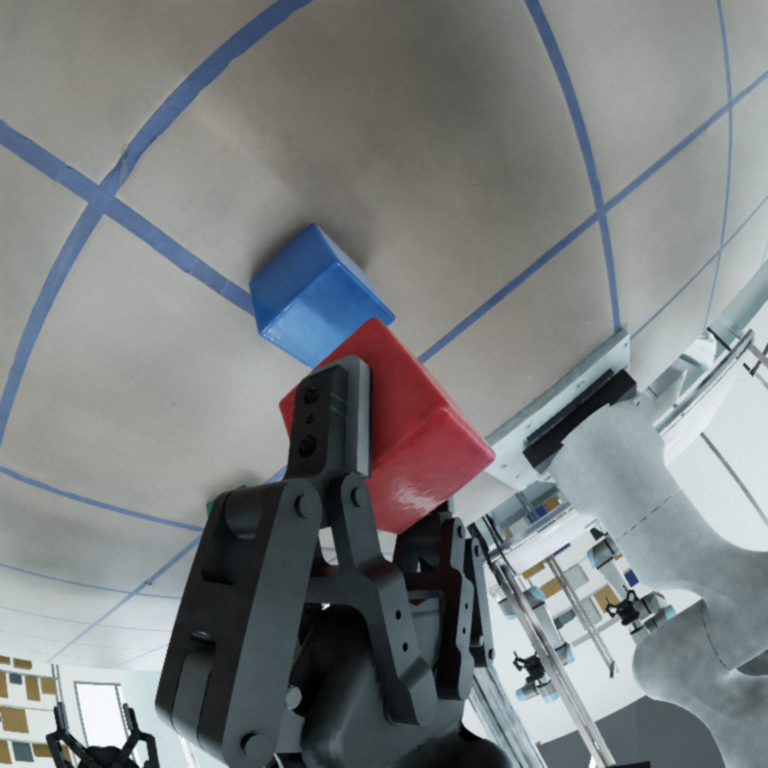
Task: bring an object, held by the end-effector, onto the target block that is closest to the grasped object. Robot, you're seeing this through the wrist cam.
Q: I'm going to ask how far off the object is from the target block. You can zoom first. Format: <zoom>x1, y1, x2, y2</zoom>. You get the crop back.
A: <zoom>200, 270, 540, 610</zoom>
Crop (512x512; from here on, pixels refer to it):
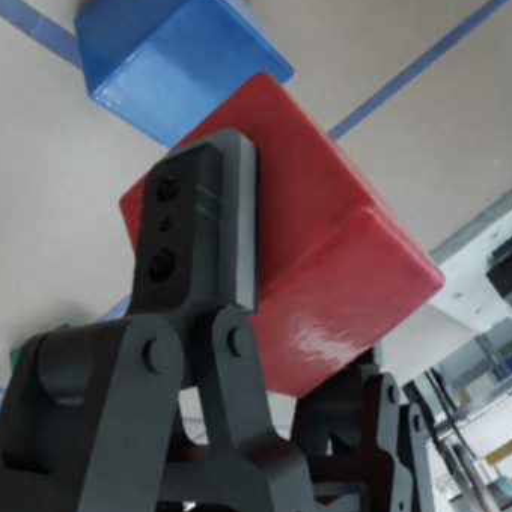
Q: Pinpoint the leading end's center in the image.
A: (241, 178)
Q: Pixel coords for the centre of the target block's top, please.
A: (198, 85)
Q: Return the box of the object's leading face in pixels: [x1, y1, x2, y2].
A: [113, 63, 351, 265]
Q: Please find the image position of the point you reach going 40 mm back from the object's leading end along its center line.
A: (309, 291)
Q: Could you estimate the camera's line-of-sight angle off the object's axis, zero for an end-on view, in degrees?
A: 46 deg
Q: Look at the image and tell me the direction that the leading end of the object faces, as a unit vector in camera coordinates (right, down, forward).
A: [-0.41, -0.61, 0.67]
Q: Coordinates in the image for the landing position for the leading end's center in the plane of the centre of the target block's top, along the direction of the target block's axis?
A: (198, 86)
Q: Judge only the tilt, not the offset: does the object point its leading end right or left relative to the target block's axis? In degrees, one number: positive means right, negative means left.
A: -4
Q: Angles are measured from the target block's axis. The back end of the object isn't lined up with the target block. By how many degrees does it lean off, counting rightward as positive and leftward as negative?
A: +4°
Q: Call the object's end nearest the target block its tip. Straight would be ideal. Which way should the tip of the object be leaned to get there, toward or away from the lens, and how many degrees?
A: Toward the lens, 4°
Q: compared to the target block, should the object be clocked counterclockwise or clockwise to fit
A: counterclockwise
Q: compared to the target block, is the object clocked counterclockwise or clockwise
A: clockwise
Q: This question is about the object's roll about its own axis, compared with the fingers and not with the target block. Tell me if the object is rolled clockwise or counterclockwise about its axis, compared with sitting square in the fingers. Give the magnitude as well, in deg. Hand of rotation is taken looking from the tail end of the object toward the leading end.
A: clockwise, 1 deg
